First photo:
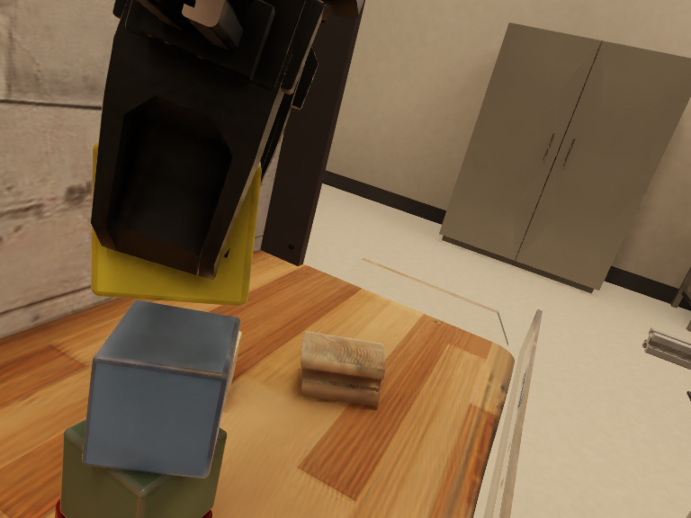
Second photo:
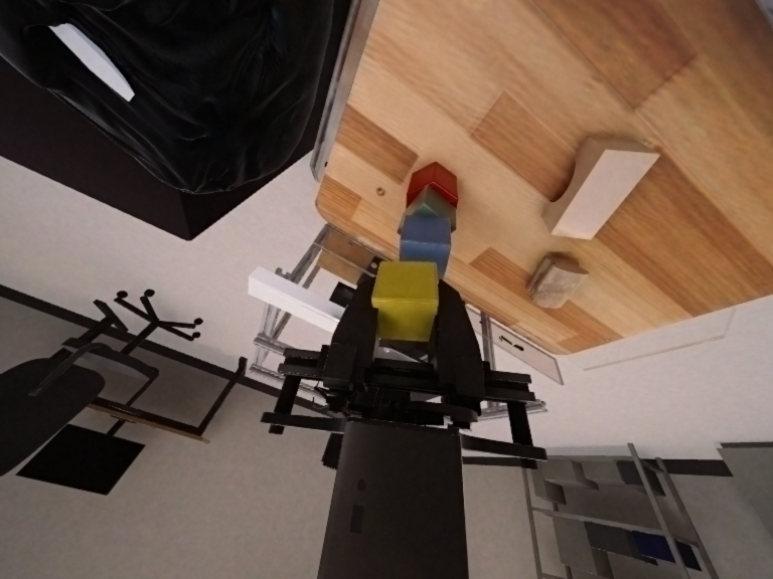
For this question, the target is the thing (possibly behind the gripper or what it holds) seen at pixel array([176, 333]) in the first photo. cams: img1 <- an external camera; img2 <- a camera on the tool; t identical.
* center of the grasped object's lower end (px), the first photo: (181, 278)
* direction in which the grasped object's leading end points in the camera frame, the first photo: [-0.15, 0.95, 0.28]
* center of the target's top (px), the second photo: (422, 262)
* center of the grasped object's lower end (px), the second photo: (408, 282)
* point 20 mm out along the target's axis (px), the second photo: (418, 286)
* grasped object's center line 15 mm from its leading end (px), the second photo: (406, 301)
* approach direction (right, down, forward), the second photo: [0.21, -0.72, 0.66]
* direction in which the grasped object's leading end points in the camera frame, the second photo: [0.14, -0.67, 0.73]
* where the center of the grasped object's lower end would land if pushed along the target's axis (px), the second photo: (412, 261)
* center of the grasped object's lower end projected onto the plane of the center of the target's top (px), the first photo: (171, 346)
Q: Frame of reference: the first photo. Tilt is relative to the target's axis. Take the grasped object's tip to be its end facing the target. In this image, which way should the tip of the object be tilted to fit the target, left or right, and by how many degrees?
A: Left, 4 degrees
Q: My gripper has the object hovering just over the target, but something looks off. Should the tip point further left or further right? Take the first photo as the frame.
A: Further left.
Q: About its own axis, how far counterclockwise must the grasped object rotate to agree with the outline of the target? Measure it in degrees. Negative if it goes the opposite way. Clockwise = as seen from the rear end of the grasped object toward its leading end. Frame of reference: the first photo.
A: -4
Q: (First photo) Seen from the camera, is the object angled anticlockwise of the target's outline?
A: Yes
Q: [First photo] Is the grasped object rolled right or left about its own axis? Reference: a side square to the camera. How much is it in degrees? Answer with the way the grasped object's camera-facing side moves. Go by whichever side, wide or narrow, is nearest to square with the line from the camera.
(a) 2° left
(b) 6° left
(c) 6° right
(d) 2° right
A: b
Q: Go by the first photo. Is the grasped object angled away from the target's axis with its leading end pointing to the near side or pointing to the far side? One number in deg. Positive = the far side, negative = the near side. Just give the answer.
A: -5
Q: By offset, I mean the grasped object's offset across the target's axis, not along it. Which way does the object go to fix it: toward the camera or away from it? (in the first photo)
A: Away from the camera, 6.0 mm.
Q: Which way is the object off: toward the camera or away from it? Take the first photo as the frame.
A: Toward the camera, 6.0 mm.
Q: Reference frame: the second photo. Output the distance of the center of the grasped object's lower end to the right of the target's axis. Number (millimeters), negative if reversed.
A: -6.0
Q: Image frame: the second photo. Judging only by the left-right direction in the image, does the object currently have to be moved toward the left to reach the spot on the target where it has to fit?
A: No
